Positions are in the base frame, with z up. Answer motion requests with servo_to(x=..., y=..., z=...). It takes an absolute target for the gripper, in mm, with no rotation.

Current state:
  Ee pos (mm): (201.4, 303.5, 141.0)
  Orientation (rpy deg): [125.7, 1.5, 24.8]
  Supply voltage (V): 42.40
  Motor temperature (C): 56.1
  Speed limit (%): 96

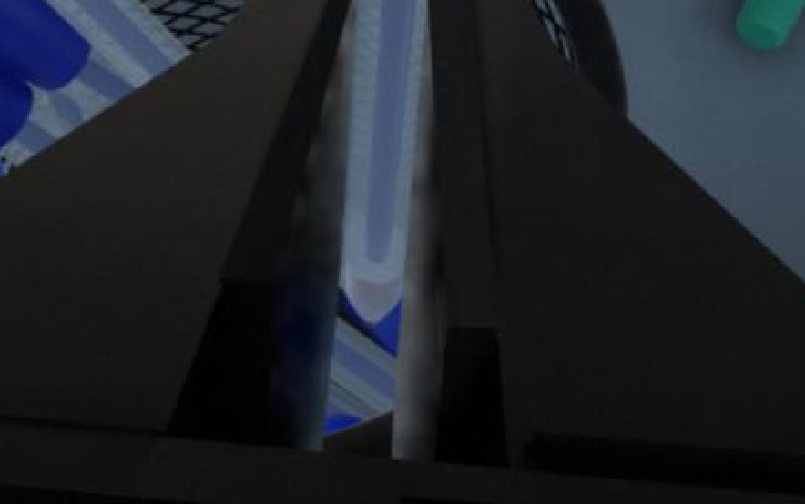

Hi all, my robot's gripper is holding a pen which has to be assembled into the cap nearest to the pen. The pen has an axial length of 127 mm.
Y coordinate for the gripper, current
303.5 mm
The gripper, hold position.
servo_to(x=201.4, y=303.5, z=141.0)
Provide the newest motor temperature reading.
56.1 C
